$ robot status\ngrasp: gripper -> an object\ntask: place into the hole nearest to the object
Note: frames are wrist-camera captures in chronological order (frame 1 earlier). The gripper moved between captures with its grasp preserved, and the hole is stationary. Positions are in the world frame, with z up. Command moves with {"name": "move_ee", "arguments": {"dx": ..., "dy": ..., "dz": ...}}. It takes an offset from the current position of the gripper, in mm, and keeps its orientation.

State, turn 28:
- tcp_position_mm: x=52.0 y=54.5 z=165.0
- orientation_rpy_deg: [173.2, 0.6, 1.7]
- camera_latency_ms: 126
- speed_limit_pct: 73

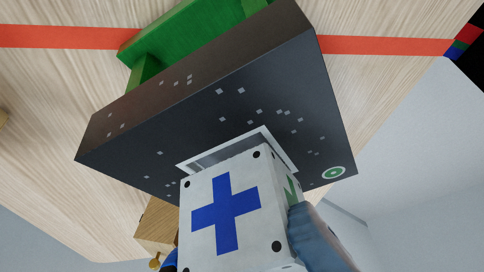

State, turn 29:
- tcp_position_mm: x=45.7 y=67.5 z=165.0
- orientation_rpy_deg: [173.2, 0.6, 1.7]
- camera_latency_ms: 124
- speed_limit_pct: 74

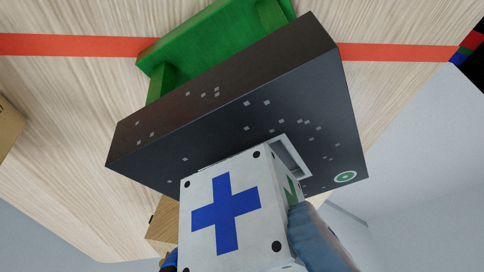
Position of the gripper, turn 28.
x=52.0 y=54.5 z=165.0
